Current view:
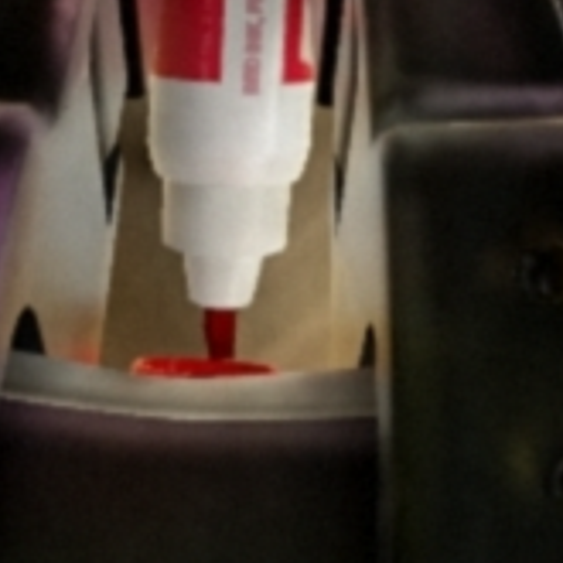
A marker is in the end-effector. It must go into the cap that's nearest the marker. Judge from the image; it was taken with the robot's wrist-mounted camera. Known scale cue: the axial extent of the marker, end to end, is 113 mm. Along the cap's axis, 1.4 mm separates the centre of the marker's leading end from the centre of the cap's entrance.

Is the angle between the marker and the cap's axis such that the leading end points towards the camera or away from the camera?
away

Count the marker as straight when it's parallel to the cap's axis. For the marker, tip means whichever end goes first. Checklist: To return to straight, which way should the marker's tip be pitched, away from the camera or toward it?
The tip should be pitched 15.0° toward the camera.

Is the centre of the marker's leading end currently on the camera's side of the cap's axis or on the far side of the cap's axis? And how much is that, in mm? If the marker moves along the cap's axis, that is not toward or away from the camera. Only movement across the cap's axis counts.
Hard to tell from this view: somewhere between 4.0 mm to the camera's side and 10.0 mm to the far side. A closer look or another angle would help.

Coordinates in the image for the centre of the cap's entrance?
x=206, y=368

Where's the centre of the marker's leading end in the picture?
x=219, y=356

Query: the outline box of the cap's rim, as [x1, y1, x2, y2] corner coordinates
[141, 361, 273, 376]

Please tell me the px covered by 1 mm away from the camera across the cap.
1.0

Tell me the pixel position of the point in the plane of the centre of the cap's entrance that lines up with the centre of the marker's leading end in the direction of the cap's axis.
x=218, y=368

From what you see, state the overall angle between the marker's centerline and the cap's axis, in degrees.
15.0°
